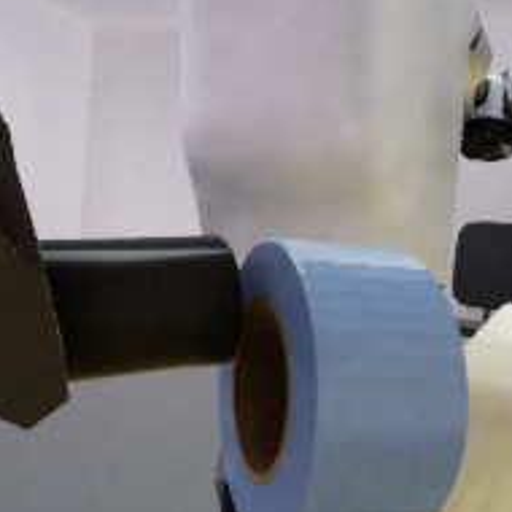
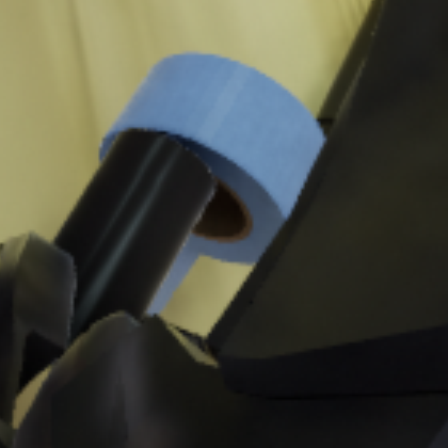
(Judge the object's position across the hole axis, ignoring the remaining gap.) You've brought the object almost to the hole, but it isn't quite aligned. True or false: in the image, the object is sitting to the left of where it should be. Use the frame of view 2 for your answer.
True
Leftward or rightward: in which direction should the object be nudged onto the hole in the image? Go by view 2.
Rightward
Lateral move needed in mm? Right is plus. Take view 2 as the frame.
7 mm
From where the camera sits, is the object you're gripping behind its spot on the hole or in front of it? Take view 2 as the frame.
In front
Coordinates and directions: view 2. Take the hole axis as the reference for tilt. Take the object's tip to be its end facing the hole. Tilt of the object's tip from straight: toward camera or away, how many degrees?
Toward, 7°
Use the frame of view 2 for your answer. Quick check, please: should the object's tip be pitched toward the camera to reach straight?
No
